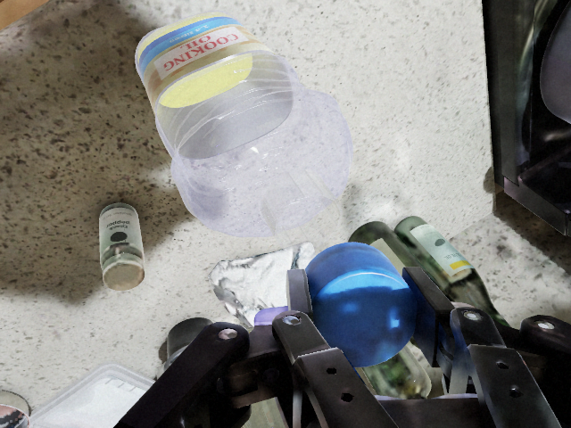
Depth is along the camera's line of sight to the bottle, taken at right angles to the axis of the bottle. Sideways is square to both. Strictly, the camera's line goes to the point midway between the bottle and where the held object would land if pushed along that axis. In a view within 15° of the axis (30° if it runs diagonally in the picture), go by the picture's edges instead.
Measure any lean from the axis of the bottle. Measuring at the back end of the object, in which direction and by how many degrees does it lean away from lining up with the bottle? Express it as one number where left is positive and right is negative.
+5°
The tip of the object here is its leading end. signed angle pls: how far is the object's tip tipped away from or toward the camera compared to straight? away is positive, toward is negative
+25°
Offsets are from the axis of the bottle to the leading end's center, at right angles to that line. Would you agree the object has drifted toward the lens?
No
